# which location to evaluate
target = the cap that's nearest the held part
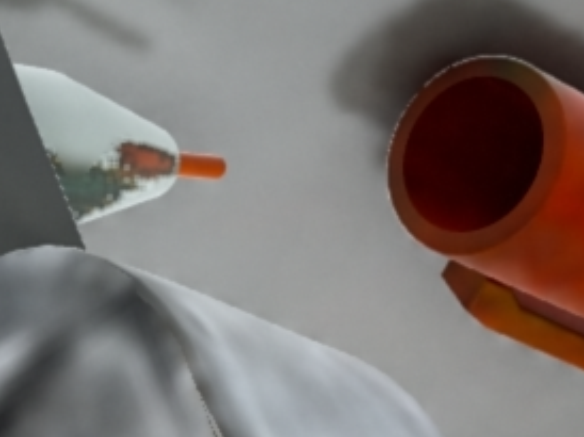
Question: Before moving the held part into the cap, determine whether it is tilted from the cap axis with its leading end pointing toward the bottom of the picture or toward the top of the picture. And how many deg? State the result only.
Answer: 8° up
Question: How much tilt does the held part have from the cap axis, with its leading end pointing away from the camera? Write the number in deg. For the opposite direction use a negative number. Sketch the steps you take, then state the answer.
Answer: Leading end at (215, 167)
10 mm back along its center line: (129, 160)
If it were straight, that would be at (101, 117)
The difference has a component of 37.0 px nearer to the camera
At about 13.27 px/mm, that's 37.0 / 13.27 = 2.8 mm
Its tail end leans asin(2.8 / 10) = 16° that way, so its leading end points further from the camera
Answer: 16
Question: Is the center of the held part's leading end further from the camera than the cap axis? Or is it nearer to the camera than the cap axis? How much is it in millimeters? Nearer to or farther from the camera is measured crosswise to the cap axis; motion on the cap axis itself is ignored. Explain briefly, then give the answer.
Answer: Leading end at (215, 167), cap at (471, 153)
Gap along the axis ≈ 14.9 mm
Pushed straight in, it lands at (368, 234)
Its miss has a component of 57.5 px further from the camera
Scale that way ≈ 13.51 px/mm
Offset = 57.5 / 13.51 = 4.3 mm
Answer: 4.3 mm further
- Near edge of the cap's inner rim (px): (534, 181)
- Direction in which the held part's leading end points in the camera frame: [0.59, 0.06, 0.80]
